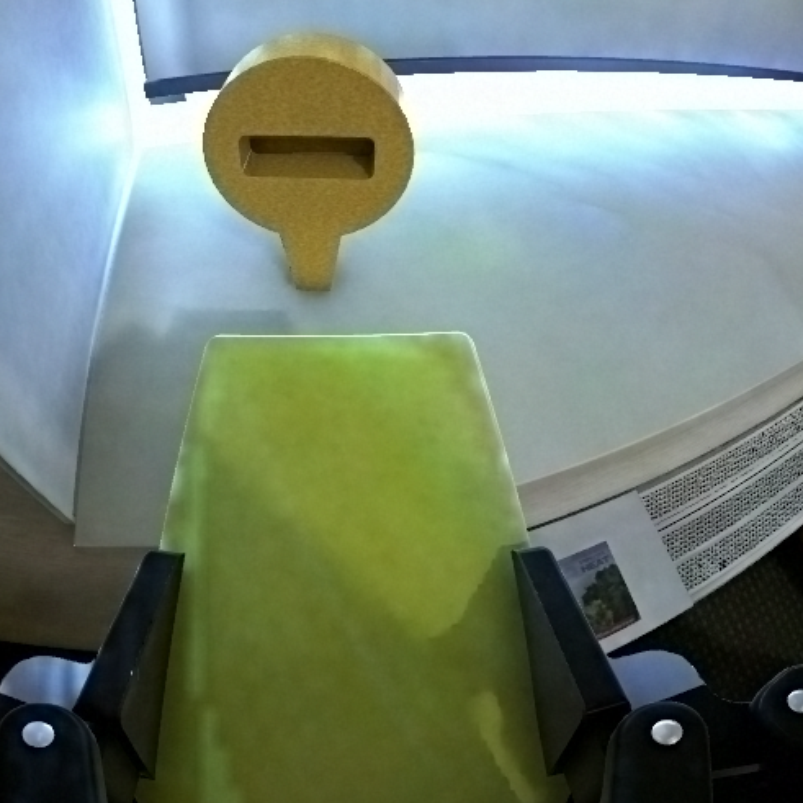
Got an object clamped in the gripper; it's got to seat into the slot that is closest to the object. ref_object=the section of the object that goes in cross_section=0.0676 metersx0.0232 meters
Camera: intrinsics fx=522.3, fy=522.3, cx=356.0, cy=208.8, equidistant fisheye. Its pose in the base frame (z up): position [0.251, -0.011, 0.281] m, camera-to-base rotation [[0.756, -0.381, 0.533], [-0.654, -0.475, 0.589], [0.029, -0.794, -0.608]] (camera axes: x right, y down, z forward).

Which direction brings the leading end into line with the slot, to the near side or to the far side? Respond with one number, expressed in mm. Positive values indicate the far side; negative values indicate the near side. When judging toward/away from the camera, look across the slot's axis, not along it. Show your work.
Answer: Leading end at [339, 360], slot at [306, 157]
Gap along the axis ≈ 143.8 mm
Pushed straight in, it lands at [356, 108]
Its miss has a component of 55.5 px to the near side
Scale that way ≈ 1.76 px/mm
Offset = 55.5 / 1.76 = 31.5 mm
Answer: +31.5

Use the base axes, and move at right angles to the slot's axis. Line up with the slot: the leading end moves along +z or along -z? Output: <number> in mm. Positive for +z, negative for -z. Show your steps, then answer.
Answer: Move right ≈ -21.0 mm, along [0.73, -0.67, -0.13]
Move to the far side ≈ 31.5 mm, along [-0.09, 0.09, -0.99]
z: -21.0 × -0.13 + 31.5 × -0.99 = -28.5 mm
Answer: -28.5

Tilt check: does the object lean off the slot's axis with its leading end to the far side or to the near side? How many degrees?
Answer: Far side, 9°

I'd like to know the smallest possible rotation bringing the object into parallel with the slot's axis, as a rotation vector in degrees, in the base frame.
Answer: [6, -6, -4]

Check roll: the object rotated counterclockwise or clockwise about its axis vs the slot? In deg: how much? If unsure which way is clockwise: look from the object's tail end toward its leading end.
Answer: 0°

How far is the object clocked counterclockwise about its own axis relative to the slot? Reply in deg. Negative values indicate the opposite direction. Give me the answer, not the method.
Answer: 0

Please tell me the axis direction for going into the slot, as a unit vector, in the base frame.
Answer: [0.68, 0.74, 0.00]

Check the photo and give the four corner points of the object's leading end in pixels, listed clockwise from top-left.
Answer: [210, 330], [467, 327], [457, 381], [222, 385]

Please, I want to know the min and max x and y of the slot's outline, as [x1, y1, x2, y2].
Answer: [237, 135, 375, 179]

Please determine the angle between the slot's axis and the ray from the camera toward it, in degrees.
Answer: 32°

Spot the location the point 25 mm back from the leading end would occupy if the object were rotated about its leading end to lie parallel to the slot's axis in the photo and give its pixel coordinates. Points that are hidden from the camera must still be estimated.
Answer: [334, 445]
